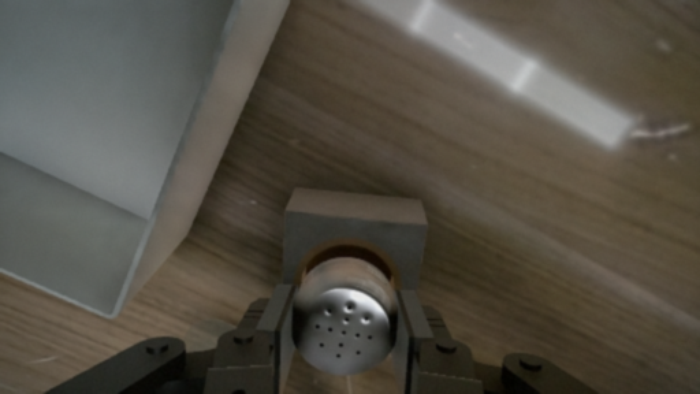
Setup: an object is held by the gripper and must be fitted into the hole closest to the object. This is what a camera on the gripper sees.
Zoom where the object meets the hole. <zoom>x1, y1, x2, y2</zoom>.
<zoom>250, 174, 470, 394</zoom>
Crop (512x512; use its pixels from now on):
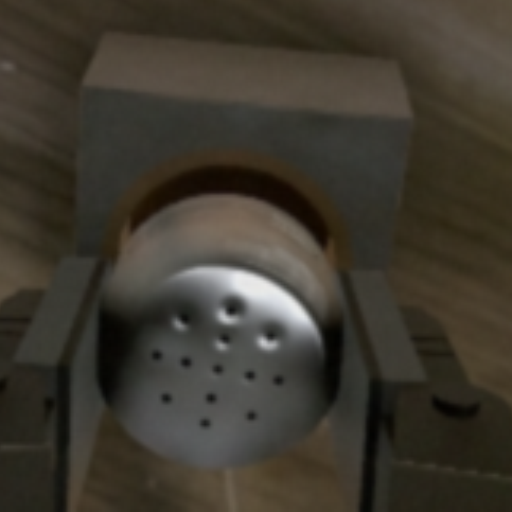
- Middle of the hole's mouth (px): (226, 261)
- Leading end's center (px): (222, 301)
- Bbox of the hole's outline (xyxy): [119, 165, 333, 350]
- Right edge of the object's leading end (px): (334, 310)
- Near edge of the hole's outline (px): (234, 165)
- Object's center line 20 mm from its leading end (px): (218, 367)
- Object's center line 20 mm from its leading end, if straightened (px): (214, 389)
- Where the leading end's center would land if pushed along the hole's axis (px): (227, 241)
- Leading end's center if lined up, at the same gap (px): (221, 322)

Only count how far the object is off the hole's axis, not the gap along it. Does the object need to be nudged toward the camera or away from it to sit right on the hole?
Away from it

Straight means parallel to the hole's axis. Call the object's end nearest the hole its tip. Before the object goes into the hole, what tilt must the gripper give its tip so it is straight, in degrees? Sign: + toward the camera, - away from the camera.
+9.7°

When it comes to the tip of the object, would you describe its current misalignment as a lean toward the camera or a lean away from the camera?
Away
